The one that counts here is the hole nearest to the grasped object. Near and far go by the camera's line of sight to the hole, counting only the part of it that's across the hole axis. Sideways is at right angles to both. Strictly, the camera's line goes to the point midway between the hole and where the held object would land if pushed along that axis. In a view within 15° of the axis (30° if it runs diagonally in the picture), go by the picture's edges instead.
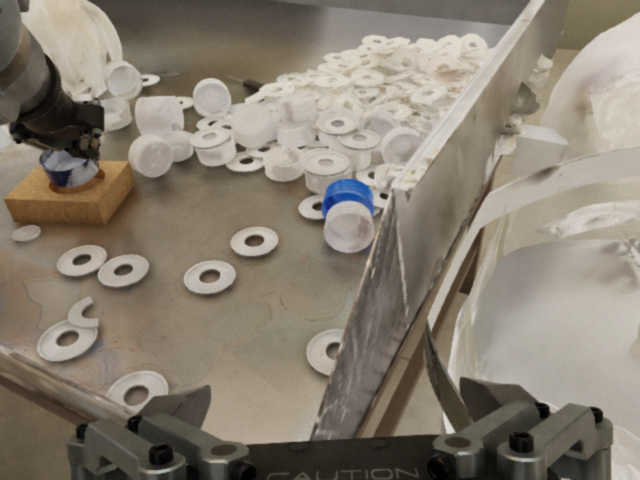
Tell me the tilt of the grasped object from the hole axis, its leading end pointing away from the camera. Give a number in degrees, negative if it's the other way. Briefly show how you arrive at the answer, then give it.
If it were straight, the grasped object would be seen about 63° from end-on
It's seen about 54° from end-on
Its tail end leans 63 - 54 = 9° closer to the camera, so its leading end points farther from the camera
Final answer: 9
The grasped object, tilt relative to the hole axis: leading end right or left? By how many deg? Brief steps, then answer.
Leading end at (74,172)
20 mm back along its center line: (68,159)
If it were straight, that would be at (69,157)
The difference has a component of 1.4 px left
At about 0.9 px/mm, that's 1.4 / 0.9 = 1.6 mm
Its tail end leans asin(1.6 / 20) = 5° that way, so its leading end points right
Final answer: 5° right
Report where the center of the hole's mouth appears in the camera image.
(77,179)
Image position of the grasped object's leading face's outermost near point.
(80,186)
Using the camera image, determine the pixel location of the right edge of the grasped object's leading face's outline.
(98,164)
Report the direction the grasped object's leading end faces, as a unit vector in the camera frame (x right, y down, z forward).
[0.02, 0.67, 0.75]
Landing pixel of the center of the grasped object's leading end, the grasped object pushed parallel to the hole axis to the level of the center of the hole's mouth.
(77,178)
